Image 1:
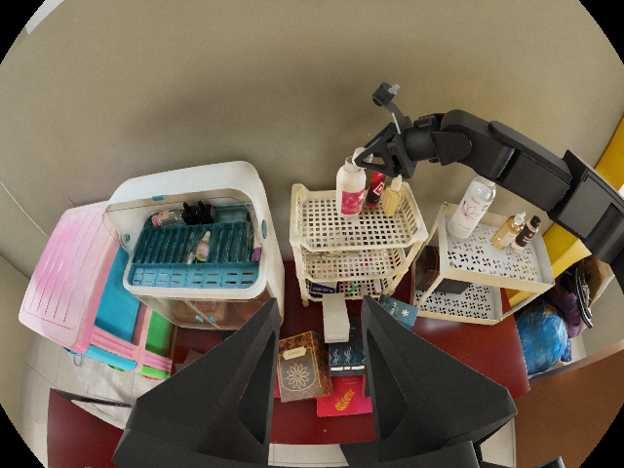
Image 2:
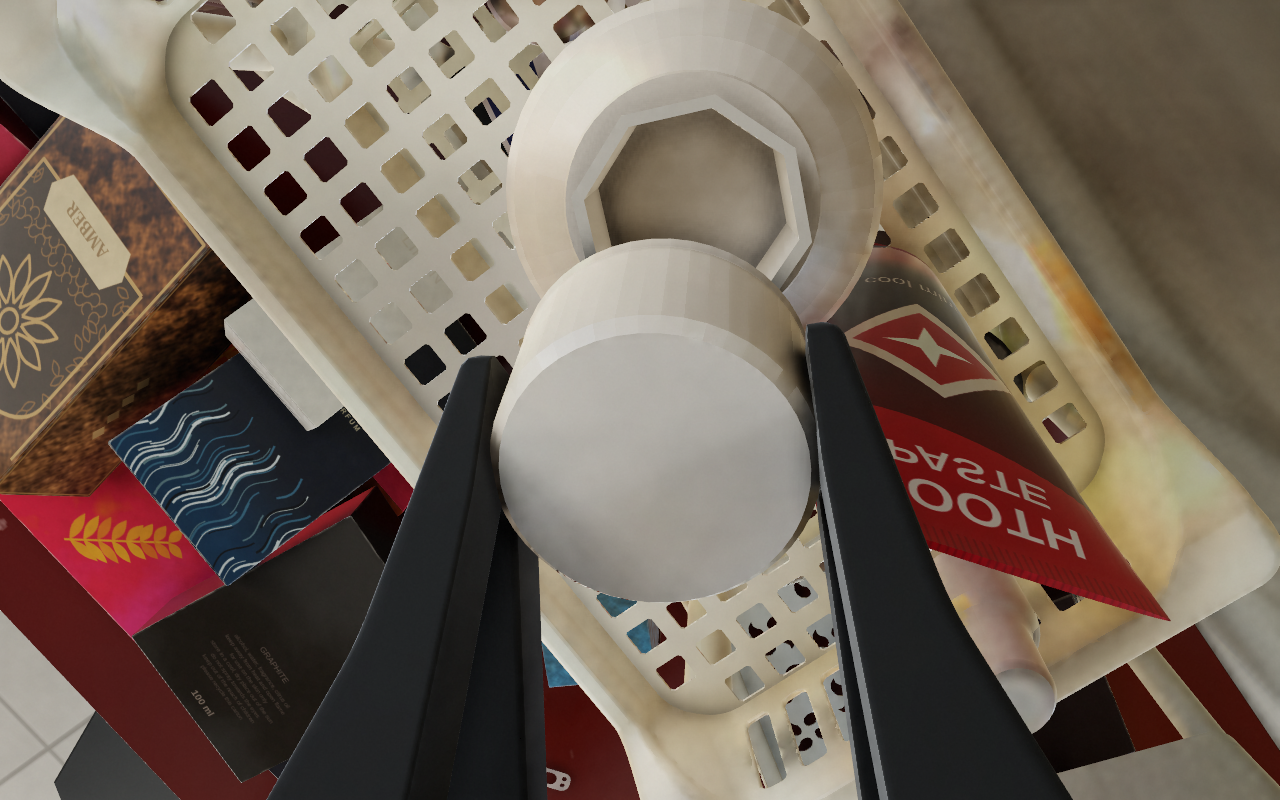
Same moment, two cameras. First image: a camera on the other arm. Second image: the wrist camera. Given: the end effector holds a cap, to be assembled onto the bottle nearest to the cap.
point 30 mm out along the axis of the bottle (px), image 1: (354, 146)
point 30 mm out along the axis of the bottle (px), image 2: (689, 255)
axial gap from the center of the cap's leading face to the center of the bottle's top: 4.9 mm
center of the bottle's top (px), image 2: (691, 220)

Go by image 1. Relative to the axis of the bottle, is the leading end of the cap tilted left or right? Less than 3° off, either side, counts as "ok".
left

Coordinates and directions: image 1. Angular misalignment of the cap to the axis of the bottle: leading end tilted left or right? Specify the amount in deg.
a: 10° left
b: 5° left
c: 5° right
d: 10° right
a
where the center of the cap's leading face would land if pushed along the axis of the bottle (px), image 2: (666, 368)
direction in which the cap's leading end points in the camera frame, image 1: [-0.12, 0.49, 0.86]

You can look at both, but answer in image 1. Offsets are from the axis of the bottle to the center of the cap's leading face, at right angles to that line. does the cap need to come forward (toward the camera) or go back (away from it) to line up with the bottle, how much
back, 10.0 mm

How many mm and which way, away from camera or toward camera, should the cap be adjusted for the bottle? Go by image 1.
10.0 mm away from the camera.

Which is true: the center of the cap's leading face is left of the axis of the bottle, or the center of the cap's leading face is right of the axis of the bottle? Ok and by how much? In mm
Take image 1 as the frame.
right, 15.2 mm

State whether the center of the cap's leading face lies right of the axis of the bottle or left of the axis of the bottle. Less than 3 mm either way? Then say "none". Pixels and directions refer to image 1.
right
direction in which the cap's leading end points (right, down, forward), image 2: [0.07, -0.45, 0.89]
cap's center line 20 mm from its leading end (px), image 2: (655, 465)
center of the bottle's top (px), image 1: (352, 160)
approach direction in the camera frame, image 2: [0.05, -0.27, 0.96]
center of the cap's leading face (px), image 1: (361, 162)
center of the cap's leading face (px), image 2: (664, 378)
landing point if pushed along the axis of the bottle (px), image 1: (360, 164)
